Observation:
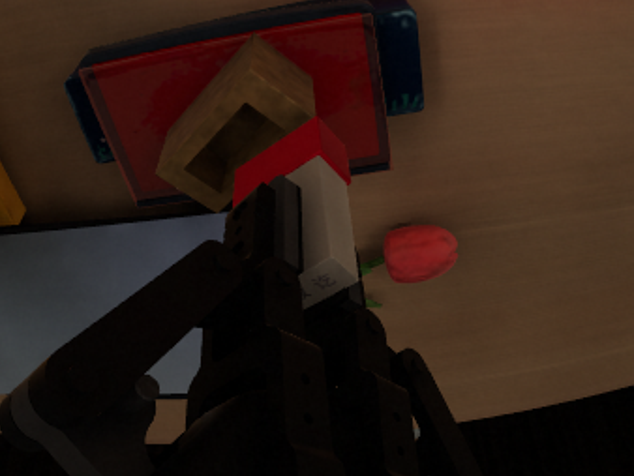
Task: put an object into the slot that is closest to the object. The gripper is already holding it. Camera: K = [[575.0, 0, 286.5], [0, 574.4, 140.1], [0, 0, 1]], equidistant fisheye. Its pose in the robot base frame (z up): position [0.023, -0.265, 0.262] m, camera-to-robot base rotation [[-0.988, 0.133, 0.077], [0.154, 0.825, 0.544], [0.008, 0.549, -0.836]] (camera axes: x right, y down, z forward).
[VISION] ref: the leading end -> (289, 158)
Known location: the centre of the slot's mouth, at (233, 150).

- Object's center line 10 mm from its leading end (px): (290, 175)
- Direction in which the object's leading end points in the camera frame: [-0.02, -0.57, 0.82]
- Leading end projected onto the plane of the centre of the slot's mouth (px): (289, 142)

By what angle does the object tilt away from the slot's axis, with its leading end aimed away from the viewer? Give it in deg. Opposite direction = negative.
-1

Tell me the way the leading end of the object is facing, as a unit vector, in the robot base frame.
[0.01, -0.02, -1.00]

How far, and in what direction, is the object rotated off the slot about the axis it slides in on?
11 degrees clockwise

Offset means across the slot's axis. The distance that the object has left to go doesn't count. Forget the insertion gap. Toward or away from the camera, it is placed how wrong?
Too much toward the camera

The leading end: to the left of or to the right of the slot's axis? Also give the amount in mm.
Right, 21.0 mm

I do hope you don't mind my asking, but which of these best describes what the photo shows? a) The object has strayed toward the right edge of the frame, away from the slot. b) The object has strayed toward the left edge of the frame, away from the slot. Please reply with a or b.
a

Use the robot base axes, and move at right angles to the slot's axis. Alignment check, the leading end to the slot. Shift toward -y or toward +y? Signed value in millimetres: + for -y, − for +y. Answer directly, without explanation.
-0.2

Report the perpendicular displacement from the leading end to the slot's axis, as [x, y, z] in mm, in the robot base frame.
[21.5, 0.2, 0.0]
